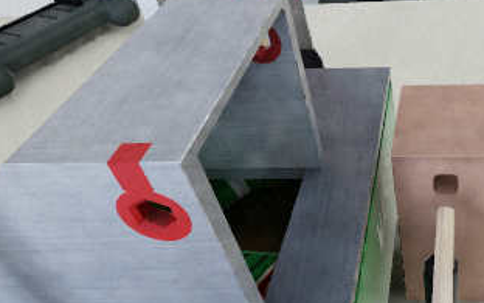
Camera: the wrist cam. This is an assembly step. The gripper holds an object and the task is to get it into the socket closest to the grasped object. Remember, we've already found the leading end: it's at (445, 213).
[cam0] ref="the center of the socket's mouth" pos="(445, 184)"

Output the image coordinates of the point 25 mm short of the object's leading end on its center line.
(444, 249)
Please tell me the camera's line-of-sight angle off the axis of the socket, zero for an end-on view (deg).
41
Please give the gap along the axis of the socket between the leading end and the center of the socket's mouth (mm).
18.4
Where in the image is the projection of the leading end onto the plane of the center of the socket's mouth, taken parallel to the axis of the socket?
(446, 186)
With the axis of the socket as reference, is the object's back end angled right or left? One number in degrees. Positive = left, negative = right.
0
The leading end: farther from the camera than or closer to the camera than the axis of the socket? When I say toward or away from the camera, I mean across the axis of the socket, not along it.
Farther
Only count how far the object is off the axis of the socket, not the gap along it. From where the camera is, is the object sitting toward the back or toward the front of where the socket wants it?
back
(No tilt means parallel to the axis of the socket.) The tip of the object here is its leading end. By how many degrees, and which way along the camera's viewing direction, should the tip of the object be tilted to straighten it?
6° toward the camera
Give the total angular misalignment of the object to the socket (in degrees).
6
